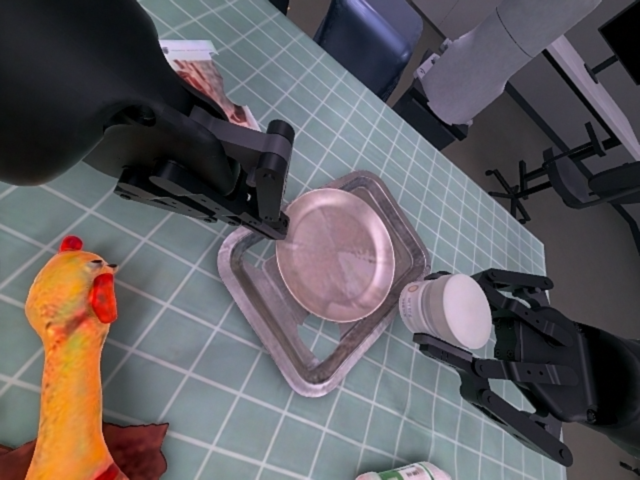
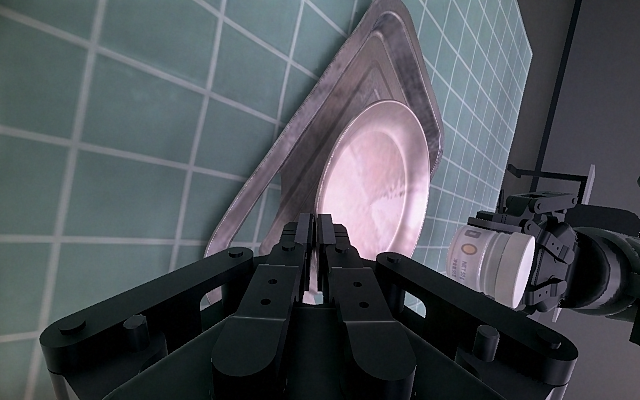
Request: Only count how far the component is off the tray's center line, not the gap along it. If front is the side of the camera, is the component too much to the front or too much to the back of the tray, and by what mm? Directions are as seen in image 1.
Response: Too much to the front, 23.6 mm.
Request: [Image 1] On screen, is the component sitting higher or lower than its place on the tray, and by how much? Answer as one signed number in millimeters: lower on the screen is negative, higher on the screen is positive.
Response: +11.1 mm
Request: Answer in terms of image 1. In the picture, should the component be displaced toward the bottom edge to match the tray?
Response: Yes
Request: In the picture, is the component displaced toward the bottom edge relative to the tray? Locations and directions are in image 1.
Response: No
